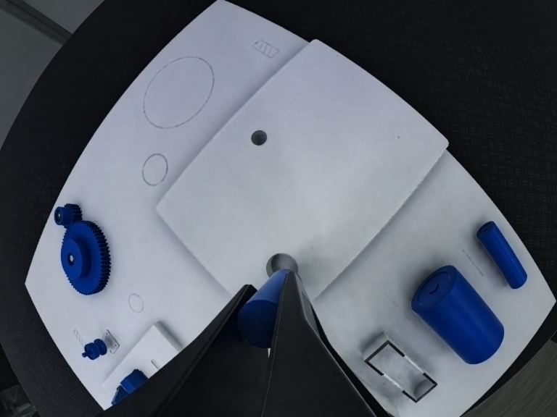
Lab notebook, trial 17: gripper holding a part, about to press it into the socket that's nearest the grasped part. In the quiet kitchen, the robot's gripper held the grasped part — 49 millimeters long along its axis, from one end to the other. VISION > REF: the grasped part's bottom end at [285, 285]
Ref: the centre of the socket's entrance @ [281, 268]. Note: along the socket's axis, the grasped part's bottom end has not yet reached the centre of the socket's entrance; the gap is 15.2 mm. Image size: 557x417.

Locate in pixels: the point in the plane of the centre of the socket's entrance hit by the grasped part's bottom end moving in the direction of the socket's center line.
[289, 278]

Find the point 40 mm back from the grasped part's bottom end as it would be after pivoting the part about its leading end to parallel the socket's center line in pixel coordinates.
[268, 312]

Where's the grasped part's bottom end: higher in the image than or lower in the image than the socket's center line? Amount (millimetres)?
lower, 5.2 mm

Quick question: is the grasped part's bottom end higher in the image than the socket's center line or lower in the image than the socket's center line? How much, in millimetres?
lower, 5.2 mm

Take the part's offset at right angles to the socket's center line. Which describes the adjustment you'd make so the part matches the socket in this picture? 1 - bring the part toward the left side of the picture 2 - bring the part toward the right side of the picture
1

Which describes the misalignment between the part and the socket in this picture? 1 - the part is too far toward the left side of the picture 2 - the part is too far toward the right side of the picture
2

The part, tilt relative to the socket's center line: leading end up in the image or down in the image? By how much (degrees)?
up, 1°

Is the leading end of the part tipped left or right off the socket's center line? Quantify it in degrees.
0°

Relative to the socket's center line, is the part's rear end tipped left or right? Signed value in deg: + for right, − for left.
0
